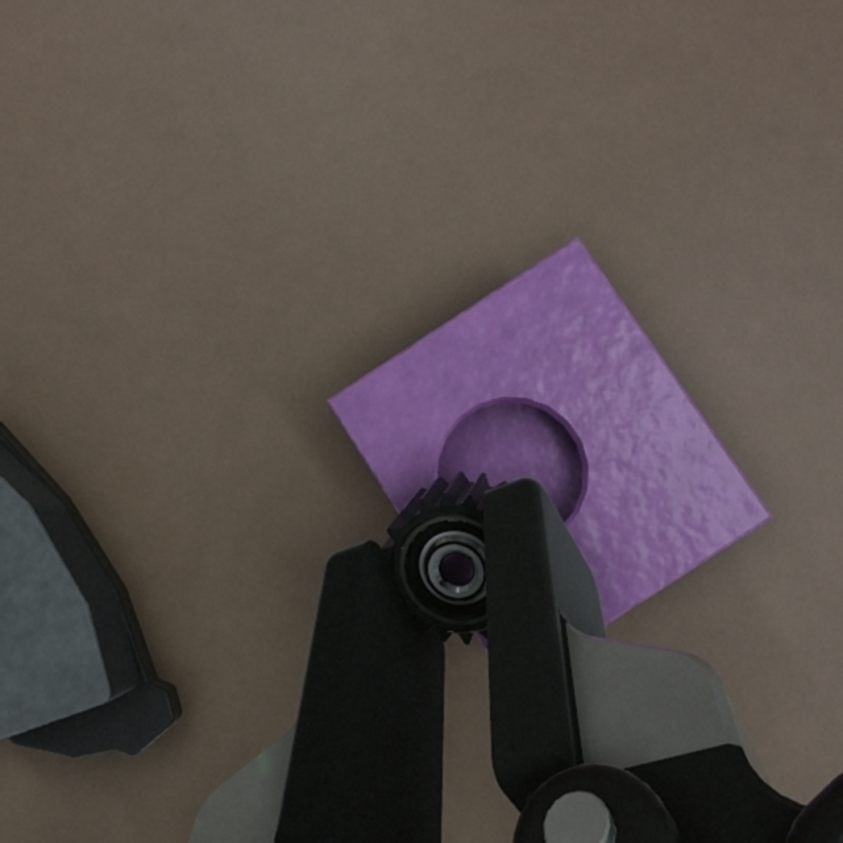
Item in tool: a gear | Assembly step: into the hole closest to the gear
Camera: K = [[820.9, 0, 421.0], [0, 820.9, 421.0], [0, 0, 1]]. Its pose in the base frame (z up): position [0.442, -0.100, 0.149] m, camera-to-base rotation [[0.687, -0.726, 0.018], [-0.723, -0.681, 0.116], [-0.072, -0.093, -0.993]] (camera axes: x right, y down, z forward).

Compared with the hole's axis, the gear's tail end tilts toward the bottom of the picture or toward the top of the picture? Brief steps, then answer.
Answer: Leading end at (471, 540)
10 mm back along its center line: (457, 568)
If it were straight, that would be at (470, 544)
The difference has a component of 24.1 px toward the bottom of the picture
At about 8.12 px/mm, that's 24.1 / 8.12 = 3.0 mm
Its tail end leans asin(3.0 / 10) = 17° that way, so its leading end points toward the top of the picture
Answer: down
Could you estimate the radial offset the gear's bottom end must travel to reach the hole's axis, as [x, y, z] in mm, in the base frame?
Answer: [10.6, 2.4, 0.0]
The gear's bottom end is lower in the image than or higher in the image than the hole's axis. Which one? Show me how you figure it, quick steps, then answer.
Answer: Leading end at (471, 540), hole at (511, 472)
Gap along the axis ≈ 5.2 mm
Pushed straight in, it lands at (472, 538)
Its miss has a component of 65.7 px toward the bottom of the picture
Scale that way ≈ 7.04 px/mm
Offset = 65.7 / 7.04 = 9.3 mm
Answer: lower
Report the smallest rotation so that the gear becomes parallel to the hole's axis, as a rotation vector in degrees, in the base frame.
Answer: [-5, 19, 0]
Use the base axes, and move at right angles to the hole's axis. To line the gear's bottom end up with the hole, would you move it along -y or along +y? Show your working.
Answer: Move right ≈ 5.6 mm, along [0.69, -0.72, 0.00]
Move toward the bottom of the picture ≈ -9.3 mm, along [-0.72, -0.69, 0.00]
y: 5.6 × -0.72 + -9.3 × -0.69 = 2.4 mm
Answer: +y
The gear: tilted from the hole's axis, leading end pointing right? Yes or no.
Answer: yes
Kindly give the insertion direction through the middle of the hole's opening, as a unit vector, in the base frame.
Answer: [0.00, 0.00, -1.00]
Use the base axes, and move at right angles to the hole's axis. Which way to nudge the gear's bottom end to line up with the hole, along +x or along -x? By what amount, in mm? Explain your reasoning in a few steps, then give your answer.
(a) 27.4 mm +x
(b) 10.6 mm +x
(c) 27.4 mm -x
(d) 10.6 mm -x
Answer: Move right ≈ 5.6 mm, along [0.69, -0.72, 0.00]
Move toward the bottom of the picture ≈ -9.3 mm, along [-0.72, -0.69, 0.00]
x: 5.6 × 0.69 + -9.3 × -0.72 = 10.6 mm
Answer: b
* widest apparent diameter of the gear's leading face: 147 px
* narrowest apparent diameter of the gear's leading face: 134 px
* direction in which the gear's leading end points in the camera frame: [0.24, -0.21, 0.95]
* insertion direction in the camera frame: [0.07, 0.09, 0.99]
